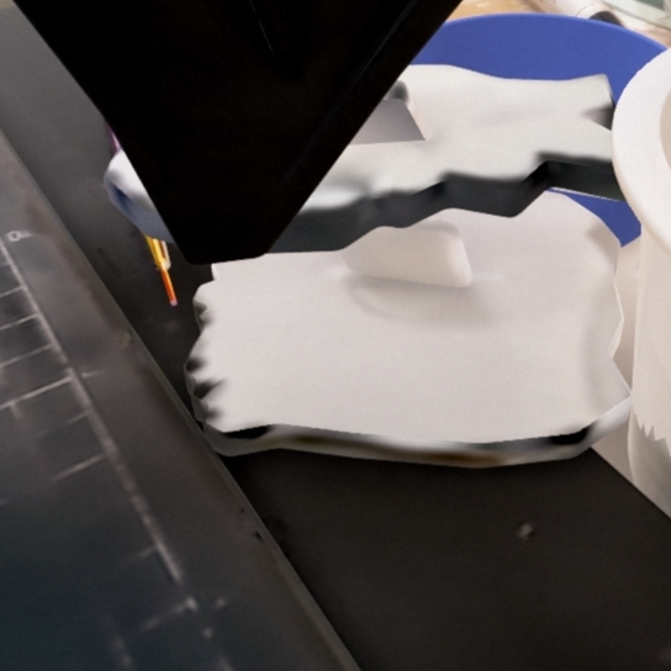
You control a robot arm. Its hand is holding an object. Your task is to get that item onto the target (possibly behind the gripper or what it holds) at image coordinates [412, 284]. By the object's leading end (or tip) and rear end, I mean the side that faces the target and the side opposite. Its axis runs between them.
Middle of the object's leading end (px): (366, 161)
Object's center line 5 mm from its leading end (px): (363, 135)
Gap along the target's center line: 30 mm
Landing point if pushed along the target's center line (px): (371, 304)
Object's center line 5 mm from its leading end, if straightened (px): (366, 134)
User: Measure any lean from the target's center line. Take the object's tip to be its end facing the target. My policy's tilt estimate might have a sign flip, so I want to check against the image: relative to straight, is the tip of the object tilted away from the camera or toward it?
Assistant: The tip is tilted away from the camera.
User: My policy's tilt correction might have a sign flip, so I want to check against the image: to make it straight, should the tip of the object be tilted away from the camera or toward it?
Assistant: The tip should be tilted toward the camera.
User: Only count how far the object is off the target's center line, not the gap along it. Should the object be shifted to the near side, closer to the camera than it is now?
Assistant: No
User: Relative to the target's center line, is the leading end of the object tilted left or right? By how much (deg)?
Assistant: Right, 5°
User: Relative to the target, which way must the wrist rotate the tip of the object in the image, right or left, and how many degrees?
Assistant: Left, 5 degrees
